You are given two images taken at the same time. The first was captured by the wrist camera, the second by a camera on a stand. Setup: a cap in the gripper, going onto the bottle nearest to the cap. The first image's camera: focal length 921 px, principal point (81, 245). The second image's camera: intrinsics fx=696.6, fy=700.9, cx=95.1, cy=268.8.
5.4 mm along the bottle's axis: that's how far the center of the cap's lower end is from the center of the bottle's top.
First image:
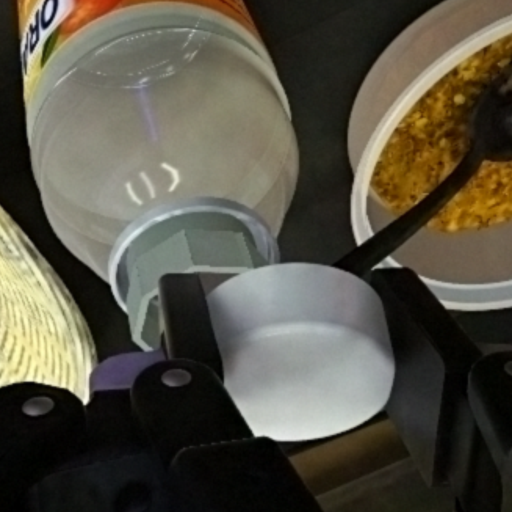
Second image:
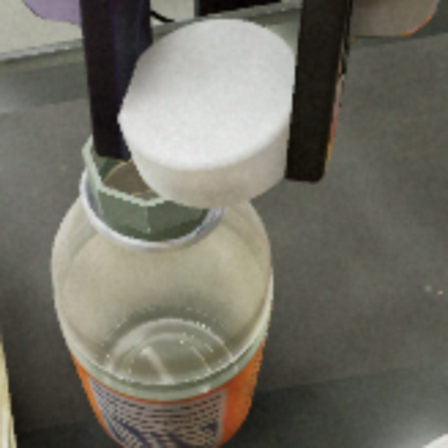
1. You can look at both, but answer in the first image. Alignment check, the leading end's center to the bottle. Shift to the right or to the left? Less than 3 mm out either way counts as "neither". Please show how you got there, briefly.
Leading end at (287, 326), bottle at (208, 321)
Gap along the axis ≈ 5.4 mm
Pushed straight on, it lands at (279, 305)
Its miss has a component of 72.1 px to the right
Scale that way ≈ 5.47 px/mm
Offset = 72.1 / 5.47 = 13.2 mm
=> left
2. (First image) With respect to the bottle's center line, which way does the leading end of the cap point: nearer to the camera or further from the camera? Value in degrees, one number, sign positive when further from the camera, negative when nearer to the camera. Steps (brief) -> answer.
If it were straight, the cap would be seen about 48° from end-on
It's seen about 52° from end-on
Its rear end leans 52 - 48 = 4° further from the camera, so its leading end points nearer to the camera
=> -4
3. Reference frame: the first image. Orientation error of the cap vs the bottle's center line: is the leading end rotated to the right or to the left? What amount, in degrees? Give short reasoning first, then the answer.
Leading end at (287, 326)
10 mm back along its center line: (292, 371)
If it were straight, that would be at (302, 367)
The difference has a component of 10.8 px to the left
At about 5.91 px/mm, that's 10.8 / 5.91 = 1.8 mm
Its rear end leans asin(1.8 / 10) = 10° that way, so its leading end points to the right
=> 10 deg right
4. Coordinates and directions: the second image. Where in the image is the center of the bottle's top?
(150, 149)
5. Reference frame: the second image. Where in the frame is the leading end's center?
(216, 133)
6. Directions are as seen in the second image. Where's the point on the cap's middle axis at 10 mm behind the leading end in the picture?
(208, 102)
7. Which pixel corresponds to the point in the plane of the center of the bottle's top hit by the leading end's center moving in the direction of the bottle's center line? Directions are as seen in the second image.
(215, 150)
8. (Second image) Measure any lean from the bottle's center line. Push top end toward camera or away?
away
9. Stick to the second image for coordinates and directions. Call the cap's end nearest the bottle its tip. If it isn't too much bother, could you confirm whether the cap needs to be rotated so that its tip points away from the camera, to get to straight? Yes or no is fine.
No
